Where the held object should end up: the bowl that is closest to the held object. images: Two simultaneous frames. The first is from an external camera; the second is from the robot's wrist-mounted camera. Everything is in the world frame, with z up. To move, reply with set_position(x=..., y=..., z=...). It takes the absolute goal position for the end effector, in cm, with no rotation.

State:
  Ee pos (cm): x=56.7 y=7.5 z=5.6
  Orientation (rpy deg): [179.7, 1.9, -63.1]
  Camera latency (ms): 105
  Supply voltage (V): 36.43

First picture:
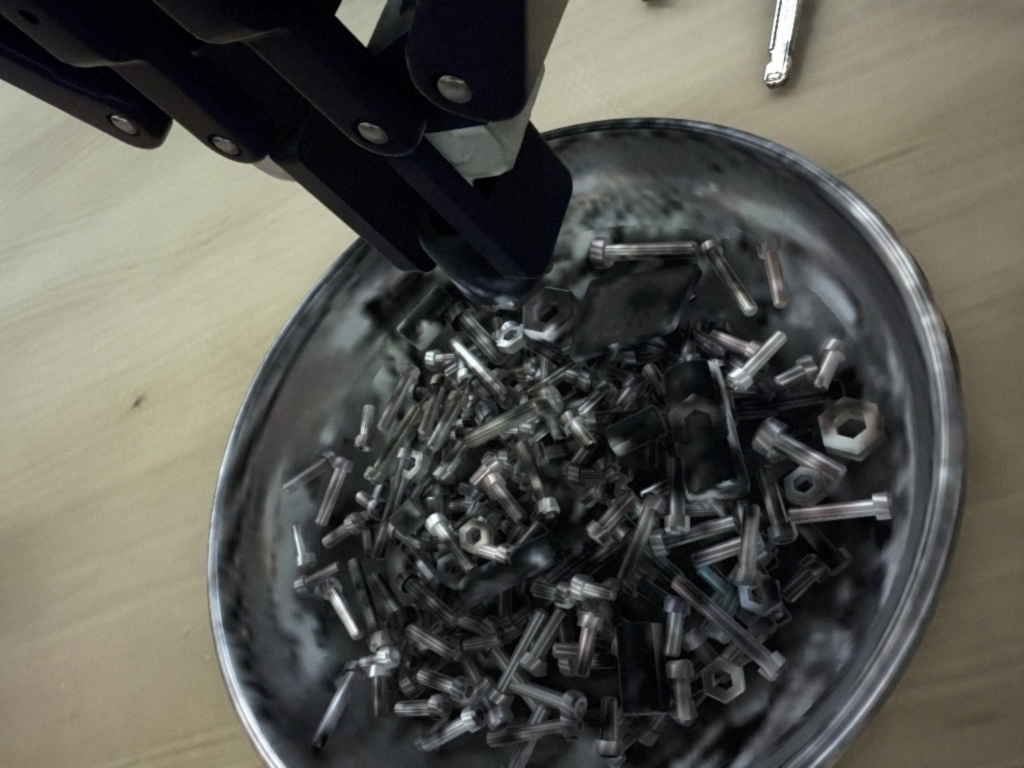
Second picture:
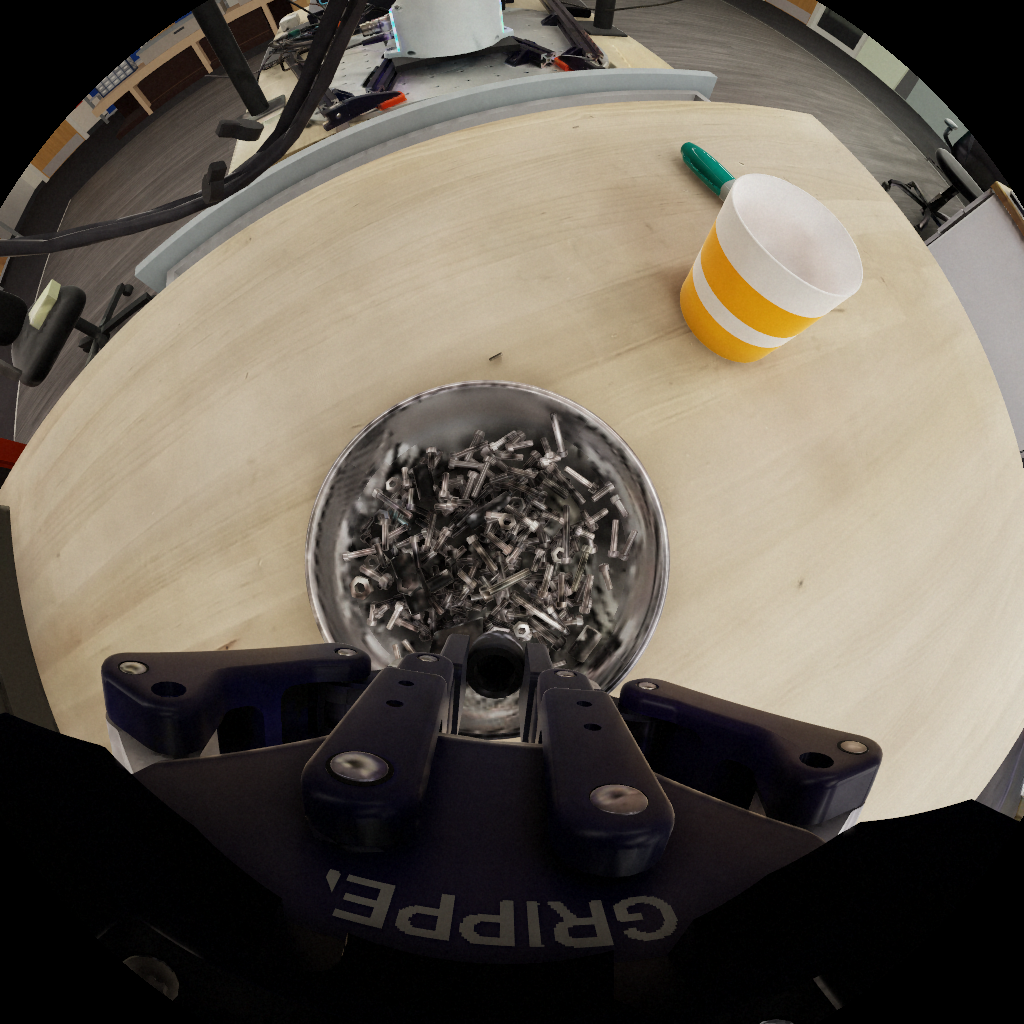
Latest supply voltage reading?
36.43 V

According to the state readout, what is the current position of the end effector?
x=56.7 y=7.5 z=5.6
